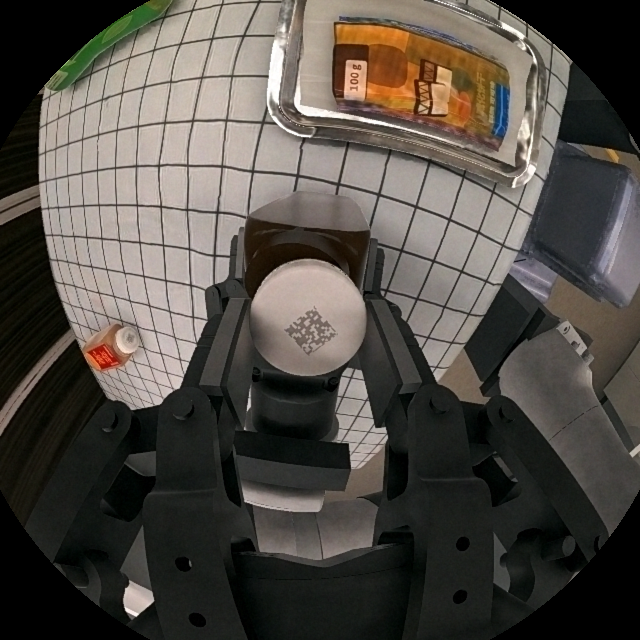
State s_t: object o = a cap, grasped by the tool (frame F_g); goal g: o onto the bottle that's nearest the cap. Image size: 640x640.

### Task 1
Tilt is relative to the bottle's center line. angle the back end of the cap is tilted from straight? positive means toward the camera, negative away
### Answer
+16°
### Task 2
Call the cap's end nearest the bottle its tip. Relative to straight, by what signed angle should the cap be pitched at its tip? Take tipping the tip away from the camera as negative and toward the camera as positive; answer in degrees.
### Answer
+16°
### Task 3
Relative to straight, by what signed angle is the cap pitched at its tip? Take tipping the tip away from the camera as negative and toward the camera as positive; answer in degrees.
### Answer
-16°
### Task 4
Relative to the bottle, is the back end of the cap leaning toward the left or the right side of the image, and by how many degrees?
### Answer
Toward the right side, 4 degrees
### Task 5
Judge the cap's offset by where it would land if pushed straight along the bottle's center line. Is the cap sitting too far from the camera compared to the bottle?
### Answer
No
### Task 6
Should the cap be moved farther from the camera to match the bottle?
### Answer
Yes
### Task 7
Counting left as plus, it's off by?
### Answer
-5.7 mm
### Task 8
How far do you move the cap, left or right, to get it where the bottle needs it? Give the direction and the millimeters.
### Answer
5.7 mm left
